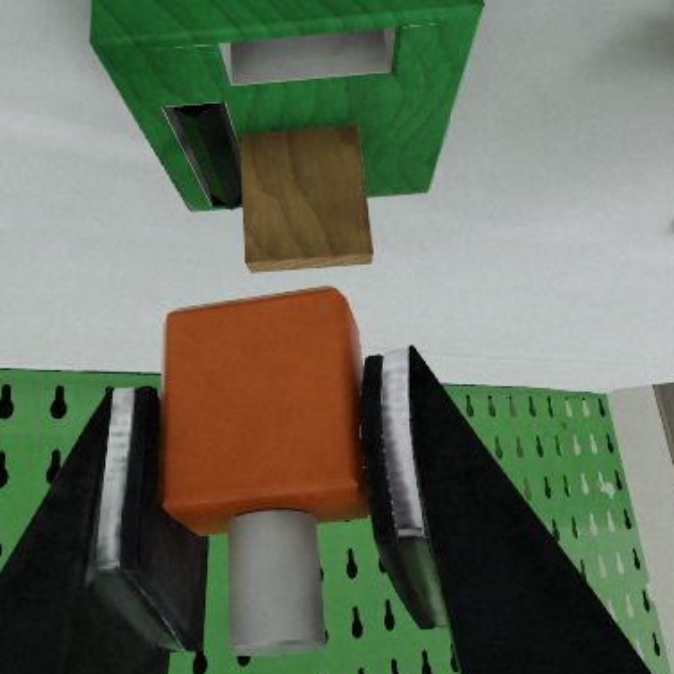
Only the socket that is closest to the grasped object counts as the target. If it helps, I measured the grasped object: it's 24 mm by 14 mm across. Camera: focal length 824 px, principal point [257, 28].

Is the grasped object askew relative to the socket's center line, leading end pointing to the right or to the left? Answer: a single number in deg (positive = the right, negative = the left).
-0.3
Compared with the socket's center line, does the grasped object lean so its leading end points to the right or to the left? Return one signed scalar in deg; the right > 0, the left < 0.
-0.3
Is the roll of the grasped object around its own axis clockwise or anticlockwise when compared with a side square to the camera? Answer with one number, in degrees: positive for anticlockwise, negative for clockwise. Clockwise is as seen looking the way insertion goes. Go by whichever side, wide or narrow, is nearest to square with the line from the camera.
12.6
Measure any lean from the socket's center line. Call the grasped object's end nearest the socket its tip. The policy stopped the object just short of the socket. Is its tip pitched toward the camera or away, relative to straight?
Its tip is pitched away from the camera.
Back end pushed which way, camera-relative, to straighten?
Away from the camera.
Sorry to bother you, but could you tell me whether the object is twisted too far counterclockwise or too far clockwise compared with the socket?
Counterclockwise
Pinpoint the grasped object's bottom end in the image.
[261, 312]
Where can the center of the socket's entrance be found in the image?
[309, 61]
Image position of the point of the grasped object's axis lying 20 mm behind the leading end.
[269, 479]
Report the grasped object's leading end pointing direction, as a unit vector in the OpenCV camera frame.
[-0.04, -0.74, 0.67]
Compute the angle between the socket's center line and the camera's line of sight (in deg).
64.1
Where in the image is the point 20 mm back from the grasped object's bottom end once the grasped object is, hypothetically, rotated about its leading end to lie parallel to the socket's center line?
[271, 484]
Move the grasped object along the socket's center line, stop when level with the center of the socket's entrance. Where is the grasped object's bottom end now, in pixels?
[248, 65]
